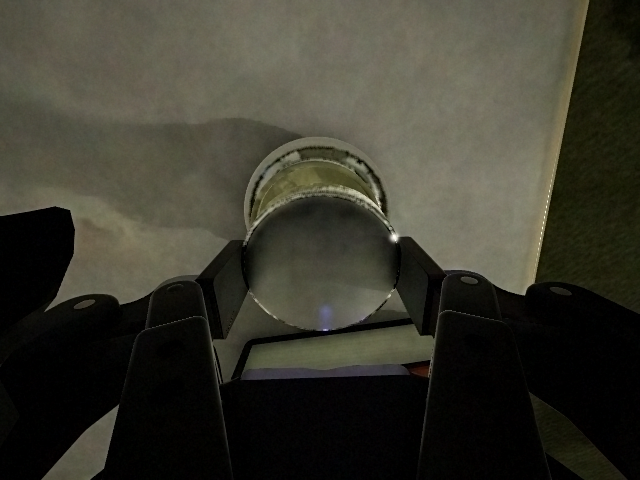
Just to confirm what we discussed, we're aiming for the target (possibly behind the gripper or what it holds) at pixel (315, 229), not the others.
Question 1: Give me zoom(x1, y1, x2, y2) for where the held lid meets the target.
zoom(170, 30, 450, 310)
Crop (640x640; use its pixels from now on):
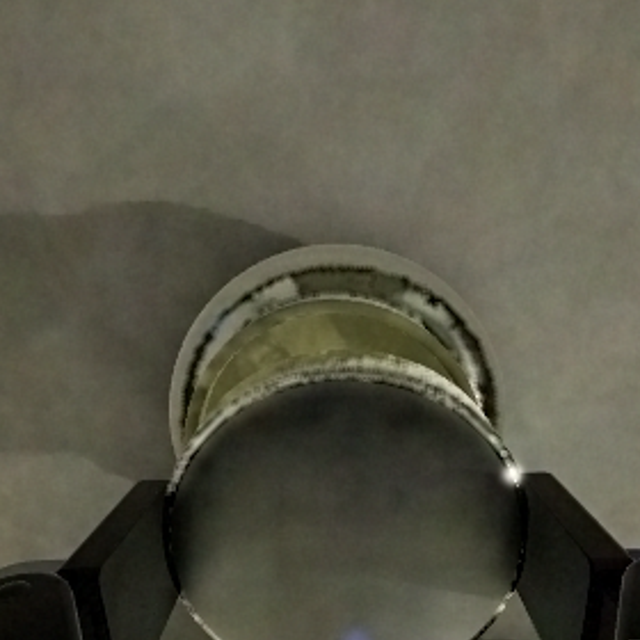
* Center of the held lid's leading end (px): (345, 514)
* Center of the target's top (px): (333, 456)
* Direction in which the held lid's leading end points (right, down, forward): [0.00, -0.42, 0.91]
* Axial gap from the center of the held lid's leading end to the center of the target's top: 10.7 mm
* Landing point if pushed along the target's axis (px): (346, 493)
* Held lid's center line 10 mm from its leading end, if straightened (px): (344, 536)
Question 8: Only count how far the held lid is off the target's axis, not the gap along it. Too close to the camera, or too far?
Too far.
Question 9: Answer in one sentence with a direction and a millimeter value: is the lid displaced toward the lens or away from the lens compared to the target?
It is displaced 7.9 mm away from the lens.
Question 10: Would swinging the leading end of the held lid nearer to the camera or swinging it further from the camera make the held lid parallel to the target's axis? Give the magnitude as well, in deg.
Further, 5 degrees
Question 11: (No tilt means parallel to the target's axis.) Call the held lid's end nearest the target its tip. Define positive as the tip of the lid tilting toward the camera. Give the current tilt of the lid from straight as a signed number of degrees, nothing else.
5
